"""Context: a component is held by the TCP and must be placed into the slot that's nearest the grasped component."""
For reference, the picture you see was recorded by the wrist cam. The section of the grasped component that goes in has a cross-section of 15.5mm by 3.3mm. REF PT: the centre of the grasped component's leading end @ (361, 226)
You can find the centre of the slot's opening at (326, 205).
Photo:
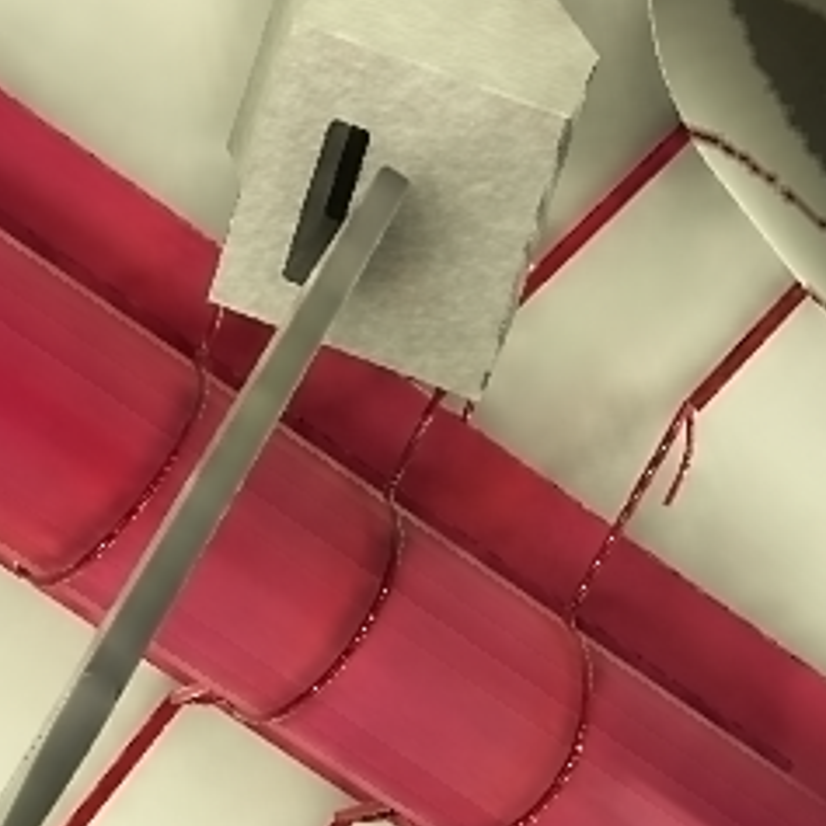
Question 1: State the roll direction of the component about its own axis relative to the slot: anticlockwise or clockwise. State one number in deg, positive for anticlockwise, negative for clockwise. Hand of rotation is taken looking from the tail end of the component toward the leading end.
-15.0
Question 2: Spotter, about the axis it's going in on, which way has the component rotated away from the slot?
Clockwise
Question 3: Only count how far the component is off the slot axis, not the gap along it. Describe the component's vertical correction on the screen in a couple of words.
Move it up
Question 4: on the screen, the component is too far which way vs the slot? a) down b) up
a
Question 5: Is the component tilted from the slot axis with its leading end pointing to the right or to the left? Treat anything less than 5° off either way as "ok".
ok
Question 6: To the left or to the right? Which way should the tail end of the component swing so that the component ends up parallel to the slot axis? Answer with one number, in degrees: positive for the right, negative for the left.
-0.7
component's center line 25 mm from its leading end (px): (314, 308)
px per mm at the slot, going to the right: 10.5
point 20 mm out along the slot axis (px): (283, 268)
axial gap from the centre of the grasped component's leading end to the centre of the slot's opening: 0 mm
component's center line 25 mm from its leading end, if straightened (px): (310, 309)
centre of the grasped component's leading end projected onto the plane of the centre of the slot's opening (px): (362, 225)
